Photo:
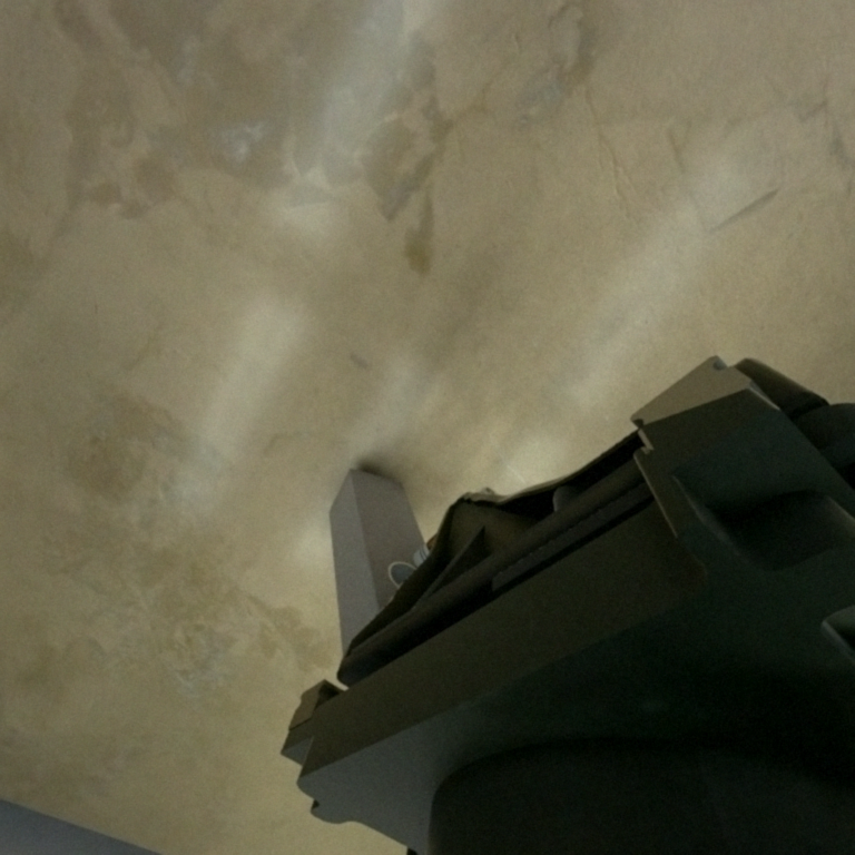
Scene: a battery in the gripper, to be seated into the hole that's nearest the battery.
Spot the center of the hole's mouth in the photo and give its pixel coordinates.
[406, 577]
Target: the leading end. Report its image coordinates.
[422, 564]
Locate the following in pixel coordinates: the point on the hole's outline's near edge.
[400, 587]
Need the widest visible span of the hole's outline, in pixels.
37 px
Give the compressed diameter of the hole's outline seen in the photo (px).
23 px
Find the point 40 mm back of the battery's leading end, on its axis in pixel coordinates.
[490, 499]
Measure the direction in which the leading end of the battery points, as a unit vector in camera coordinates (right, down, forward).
[-0.65, 0.71, 0.27]
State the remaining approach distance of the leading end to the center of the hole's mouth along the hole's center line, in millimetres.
4.7 mm
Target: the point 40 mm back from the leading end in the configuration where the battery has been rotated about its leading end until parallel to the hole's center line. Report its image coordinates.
[469, 486]
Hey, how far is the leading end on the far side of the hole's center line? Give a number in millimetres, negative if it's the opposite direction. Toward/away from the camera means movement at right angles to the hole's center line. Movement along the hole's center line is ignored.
6.1
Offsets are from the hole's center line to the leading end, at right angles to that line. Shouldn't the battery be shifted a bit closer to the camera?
Yes
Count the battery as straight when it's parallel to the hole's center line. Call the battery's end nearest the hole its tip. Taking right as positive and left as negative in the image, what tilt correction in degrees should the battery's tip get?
14°
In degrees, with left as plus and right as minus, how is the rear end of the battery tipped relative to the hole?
-14°
